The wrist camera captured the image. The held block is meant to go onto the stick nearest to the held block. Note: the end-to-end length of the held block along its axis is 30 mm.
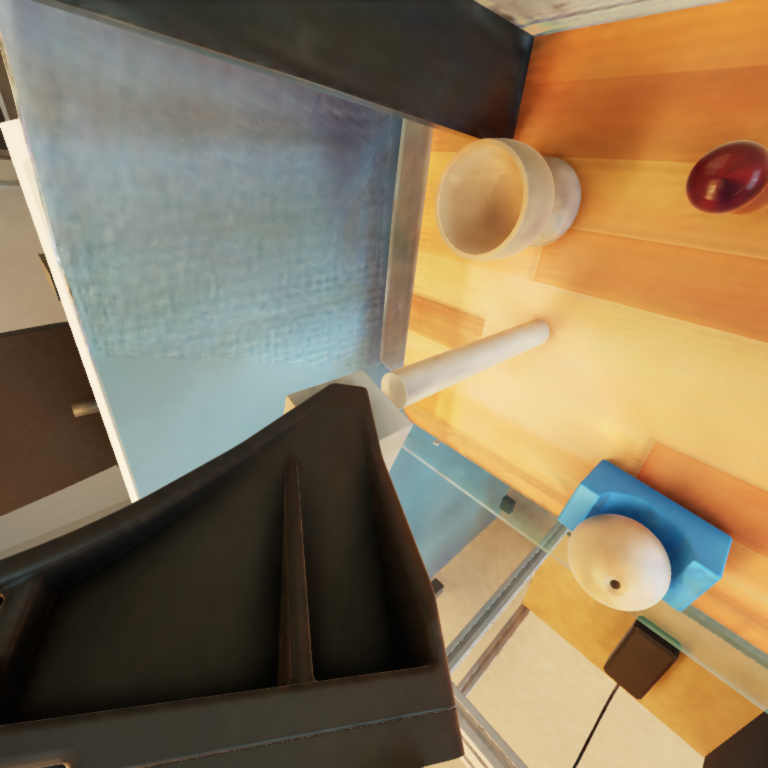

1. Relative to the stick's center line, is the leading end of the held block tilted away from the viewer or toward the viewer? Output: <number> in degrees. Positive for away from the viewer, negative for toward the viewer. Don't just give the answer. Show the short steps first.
Leading end at [376, 422]
10 mm back along its center line: [354, 432]
If it were straight, that would be at [354, 432]
The difference has a component of 0.0 px away from the viewer
At about 1.53 px/mm, that's 0.0 / 1.53 = 0.0 mm
Its back end leans asin(0.0 / 10) = 0° that way
=> 0
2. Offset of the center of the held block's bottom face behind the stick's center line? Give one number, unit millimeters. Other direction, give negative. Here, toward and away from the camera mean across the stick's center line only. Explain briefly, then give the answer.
Leading end at [376, 422], stick at [393, 391]
Gap along the axis ≈ 14.9 mm
Pushed straight on, it lands at [404, 409]
Its miss has a component of 3.3 px toward the viewer
Scale that way ≈ 1.64 px/mm
Offset = 3.3 / 1.64 = 2.0 mm
=> -2.0
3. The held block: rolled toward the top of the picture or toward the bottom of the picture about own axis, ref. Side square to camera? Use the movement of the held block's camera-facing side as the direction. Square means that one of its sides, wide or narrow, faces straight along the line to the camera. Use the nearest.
up
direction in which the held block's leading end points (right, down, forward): [0.74, -0.28, 0.62]
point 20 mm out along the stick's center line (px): [353, 407]
